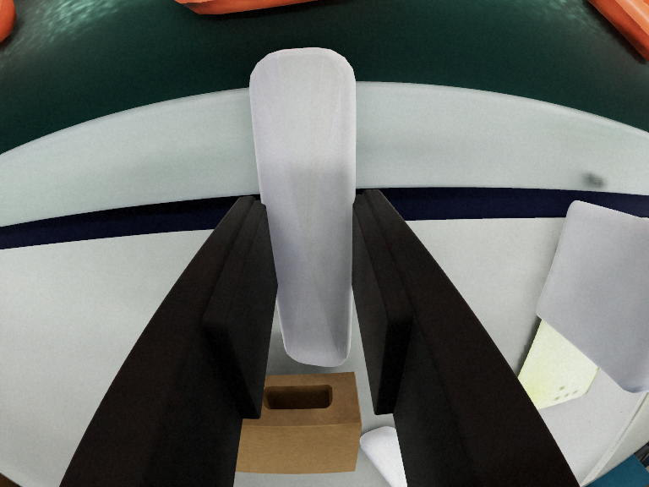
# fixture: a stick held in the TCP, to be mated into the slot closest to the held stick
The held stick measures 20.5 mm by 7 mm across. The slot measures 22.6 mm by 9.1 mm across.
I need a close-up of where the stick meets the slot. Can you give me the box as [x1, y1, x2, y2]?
[110, 120, 470, 480]
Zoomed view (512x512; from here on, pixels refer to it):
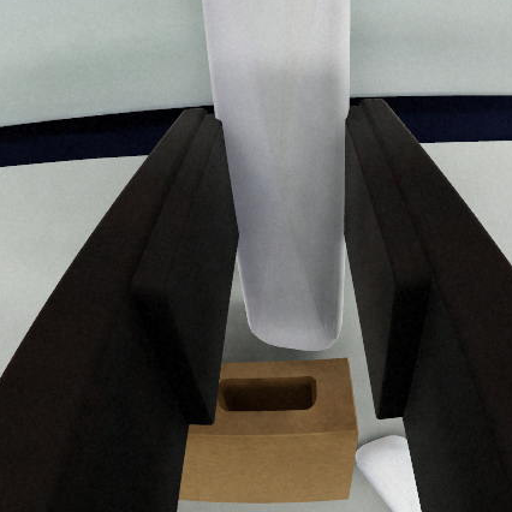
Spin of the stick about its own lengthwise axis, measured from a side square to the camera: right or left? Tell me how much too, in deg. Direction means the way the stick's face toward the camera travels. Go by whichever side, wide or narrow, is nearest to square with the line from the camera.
left, 15.1°
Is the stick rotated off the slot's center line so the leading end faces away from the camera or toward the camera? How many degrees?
away, 1.2°
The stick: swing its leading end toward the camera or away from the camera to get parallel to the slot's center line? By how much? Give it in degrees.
toward, 1.2°
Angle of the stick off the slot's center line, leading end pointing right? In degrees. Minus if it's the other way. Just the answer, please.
-0.2
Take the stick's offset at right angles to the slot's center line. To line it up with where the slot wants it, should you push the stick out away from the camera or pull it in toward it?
Pull in
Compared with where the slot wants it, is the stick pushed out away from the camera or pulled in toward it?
Pushed out
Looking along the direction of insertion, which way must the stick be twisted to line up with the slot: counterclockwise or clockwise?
counterclockwise
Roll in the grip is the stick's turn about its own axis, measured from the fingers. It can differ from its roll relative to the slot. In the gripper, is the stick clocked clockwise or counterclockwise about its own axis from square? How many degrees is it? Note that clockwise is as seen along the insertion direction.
clockwise, 13.0°
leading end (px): (295, 341)
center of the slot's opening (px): (266, 394)
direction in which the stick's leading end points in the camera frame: [0.03, 0.85, 0.53]
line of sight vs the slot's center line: 31.6°
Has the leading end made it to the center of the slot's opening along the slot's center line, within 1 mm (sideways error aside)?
no
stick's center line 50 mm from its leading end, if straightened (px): (280, 144)
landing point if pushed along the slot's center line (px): (297, 357)
